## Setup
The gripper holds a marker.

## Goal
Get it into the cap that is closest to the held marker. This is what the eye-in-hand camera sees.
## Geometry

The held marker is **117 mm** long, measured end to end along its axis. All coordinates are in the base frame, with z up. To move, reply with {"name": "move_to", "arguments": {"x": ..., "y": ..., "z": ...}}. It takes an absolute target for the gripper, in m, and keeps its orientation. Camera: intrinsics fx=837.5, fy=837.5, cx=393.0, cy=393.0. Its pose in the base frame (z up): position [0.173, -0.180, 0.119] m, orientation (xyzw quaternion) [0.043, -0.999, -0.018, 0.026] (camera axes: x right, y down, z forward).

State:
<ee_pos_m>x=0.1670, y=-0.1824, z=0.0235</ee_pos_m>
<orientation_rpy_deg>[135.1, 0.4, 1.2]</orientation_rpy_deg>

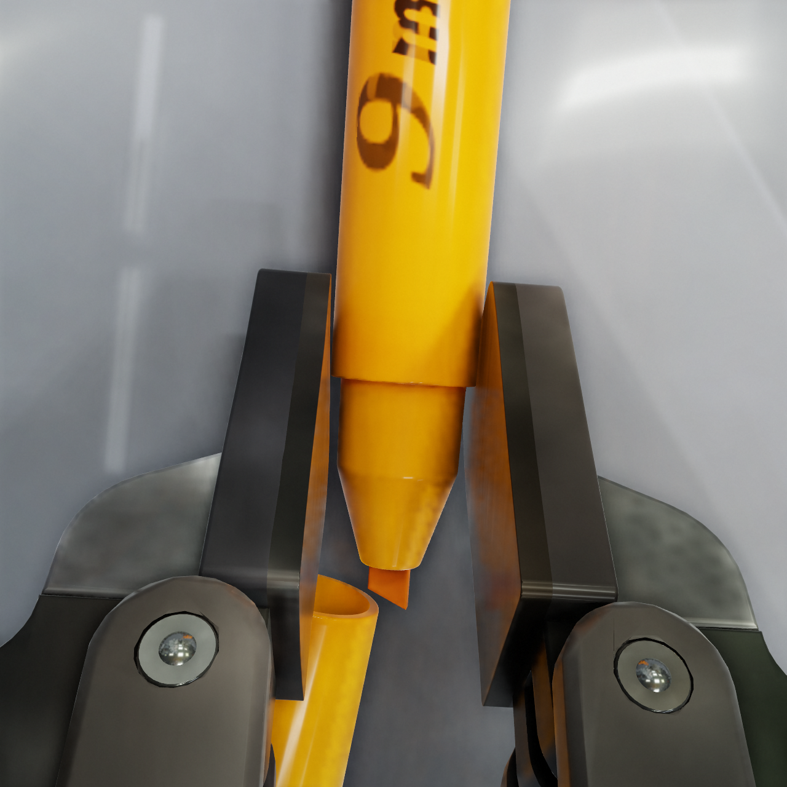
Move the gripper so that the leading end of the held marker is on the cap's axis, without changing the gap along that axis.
{"name": "move_to", "arguments": {"x": 0.1759, "y": -0.1839, "z": 0.0204}}
